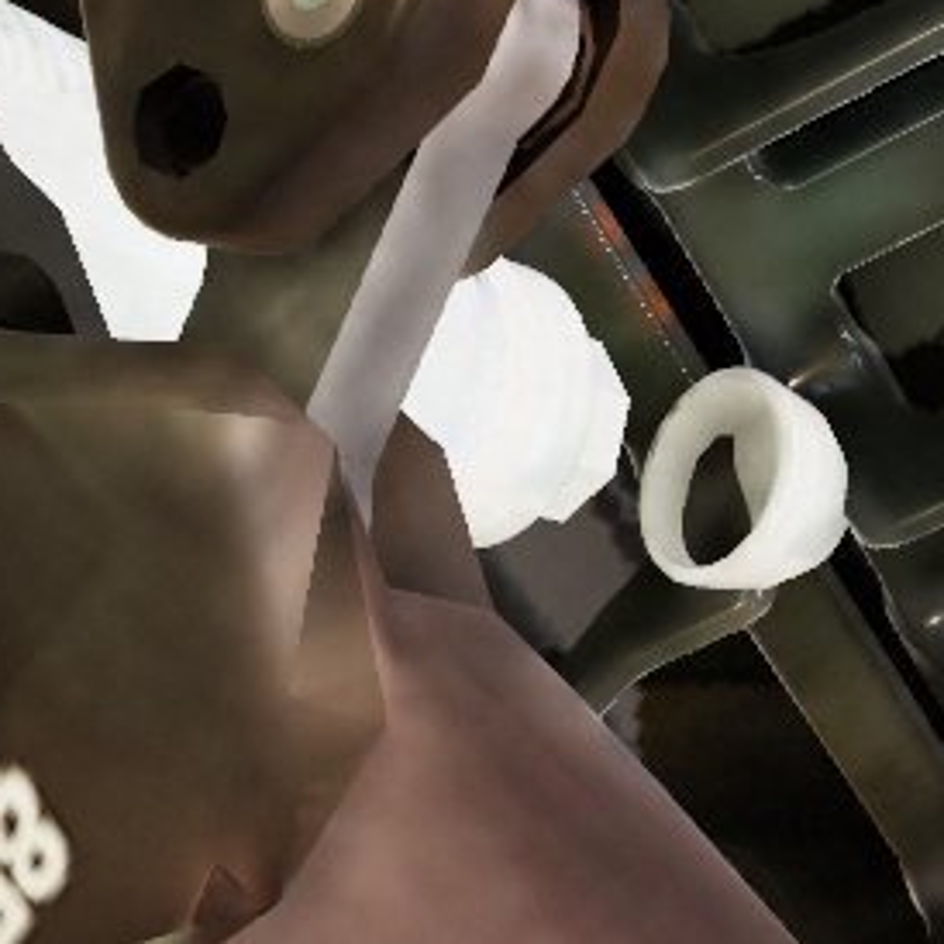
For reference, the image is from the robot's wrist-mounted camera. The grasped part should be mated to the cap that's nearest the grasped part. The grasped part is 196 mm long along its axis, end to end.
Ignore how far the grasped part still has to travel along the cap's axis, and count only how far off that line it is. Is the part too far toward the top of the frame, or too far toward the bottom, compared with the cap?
Too far toward the bottom
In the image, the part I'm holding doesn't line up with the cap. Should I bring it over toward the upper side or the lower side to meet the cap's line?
upper
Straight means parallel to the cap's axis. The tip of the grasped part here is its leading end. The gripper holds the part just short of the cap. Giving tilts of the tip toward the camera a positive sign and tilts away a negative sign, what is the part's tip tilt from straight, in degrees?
-12°
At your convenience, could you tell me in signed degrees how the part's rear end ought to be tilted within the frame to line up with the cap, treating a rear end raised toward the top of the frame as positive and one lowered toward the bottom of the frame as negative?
+2°
